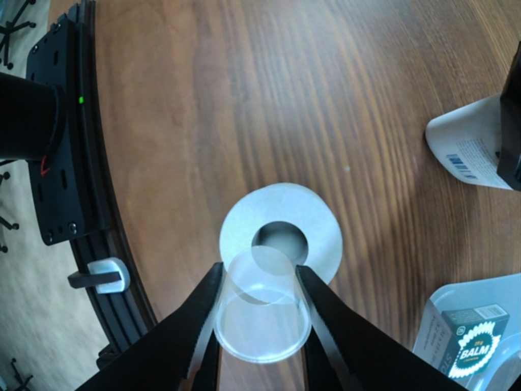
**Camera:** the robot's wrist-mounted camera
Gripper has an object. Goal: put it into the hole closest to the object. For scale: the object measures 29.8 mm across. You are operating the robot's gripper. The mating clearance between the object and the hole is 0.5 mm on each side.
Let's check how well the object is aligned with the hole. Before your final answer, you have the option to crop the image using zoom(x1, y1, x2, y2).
zoom(190, 150, 390, 350)
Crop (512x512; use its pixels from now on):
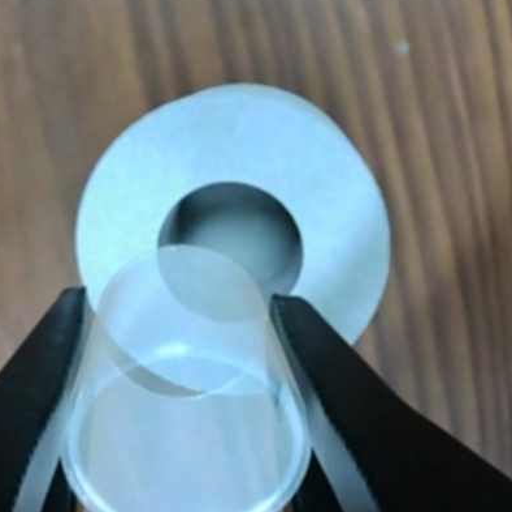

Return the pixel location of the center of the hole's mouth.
(229, 254)

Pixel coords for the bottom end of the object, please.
(181, 326)

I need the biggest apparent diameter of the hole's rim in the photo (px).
147 px

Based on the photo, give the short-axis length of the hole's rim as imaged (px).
140 px

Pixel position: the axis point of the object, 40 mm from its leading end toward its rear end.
(186, 449)

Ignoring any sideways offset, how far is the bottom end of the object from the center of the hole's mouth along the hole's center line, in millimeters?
25.5 mm

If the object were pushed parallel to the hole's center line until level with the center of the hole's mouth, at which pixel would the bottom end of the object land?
(201, 279)

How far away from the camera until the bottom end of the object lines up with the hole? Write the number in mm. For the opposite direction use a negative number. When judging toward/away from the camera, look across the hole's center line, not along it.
-7.4

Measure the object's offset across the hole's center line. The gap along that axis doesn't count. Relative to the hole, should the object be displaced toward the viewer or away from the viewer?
Toward the viewer

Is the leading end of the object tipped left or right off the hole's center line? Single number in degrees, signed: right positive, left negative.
-9

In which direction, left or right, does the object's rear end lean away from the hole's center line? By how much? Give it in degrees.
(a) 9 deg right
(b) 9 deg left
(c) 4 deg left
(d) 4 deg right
a

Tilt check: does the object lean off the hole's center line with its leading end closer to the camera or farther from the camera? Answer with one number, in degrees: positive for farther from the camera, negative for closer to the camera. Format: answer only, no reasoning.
4

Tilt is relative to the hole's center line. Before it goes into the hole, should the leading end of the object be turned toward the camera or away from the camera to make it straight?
toward
